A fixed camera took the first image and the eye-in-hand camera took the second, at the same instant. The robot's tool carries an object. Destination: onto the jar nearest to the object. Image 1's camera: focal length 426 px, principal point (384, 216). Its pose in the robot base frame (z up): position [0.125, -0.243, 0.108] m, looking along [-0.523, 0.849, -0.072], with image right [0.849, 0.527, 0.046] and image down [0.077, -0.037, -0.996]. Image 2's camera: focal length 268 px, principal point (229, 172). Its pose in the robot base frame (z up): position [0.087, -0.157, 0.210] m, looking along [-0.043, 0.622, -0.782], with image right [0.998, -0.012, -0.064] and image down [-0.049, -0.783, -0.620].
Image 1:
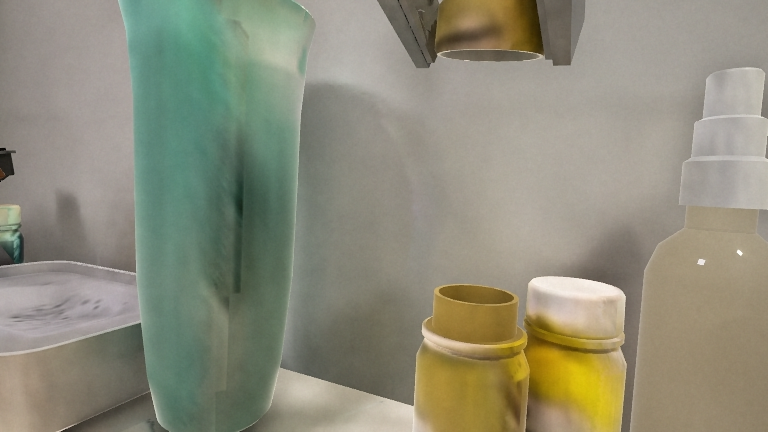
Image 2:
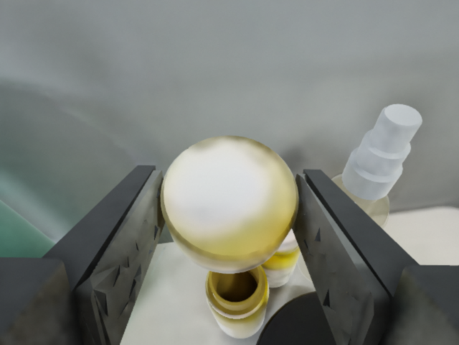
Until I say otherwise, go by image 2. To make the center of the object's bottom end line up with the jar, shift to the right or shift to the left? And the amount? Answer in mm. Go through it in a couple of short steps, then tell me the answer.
Bottom at (228, 211), jar at (235, 276)
Gap along the axis ≈ 71.9 mm
Pushed straight on, it lands at (238, 287)
Its miss has a component of 1.5 px to the right
Scale that way ≈ 2.06 px/mm
Offset = 1.5 / 2.06 = 0.7 mm
So: left, 0.7 mm

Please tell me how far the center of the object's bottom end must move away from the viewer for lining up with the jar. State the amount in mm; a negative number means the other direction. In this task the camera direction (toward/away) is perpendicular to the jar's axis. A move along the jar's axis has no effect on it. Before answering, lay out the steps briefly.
Image 2: bottom at (228, 211), jar at (235, 276)
Image 1: bottom at (488, 56), jar at (475, 293)
Let g be the gap along the axis, d the offset away from image 2's camera, and s the offset to the right in image 2
s ≈ 0.7 mm
In image 2 it looks 16.2 mm out along the axis: 0.3 g + 0.95 d - 0.01 s = 16.2
In image 1 it looks 68.5 mm out along the axis: 0.97 g + 0.23 d - 0.05 s = 68.5
Solving: g = 72.0 mm, d = -5.7 mm
So: 5.7

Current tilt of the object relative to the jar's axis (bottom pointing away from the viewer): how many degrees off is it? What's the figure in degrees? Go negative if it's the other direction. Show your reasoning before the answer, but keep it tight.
If it were straight, the object would be seen about 30° from end-on
It's seen about 21° from end-on
Its rear end leans 30 - 21 = 9° toward the viewer, so its bottom points away from the viewer
So: 9

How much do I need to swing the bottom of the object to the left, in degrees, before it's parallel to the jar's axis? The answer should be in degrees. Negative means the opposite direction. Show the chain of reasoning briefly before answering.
Bottom at (228, 211)
10 mm back along its center line: (229, 196)
If it were straight, that would be at (225, 190)
The difference has a component of 3.2 px to the right
At about 4.2 px/mm, that's 3.2 / 4.2 = 0.8 mm
Its rear end leans asin(0.8 / 10) = 5° that way, so its bottom points to the left
So: -5
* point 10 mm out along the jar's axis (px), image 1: (477, 262)
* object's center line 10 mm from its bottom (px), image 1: (492, 19)
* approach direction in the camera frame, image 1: [-0.05, 1.00, 0.07]
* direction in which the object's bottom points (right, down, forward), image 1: [-0.04, 0.97, 0.25]
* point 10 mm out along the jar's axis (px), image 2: (234, 269)
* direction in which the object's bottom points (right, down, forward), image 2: [-0.03, 0.49, 0.87]
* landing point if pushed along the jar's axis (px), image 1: (473, 298)
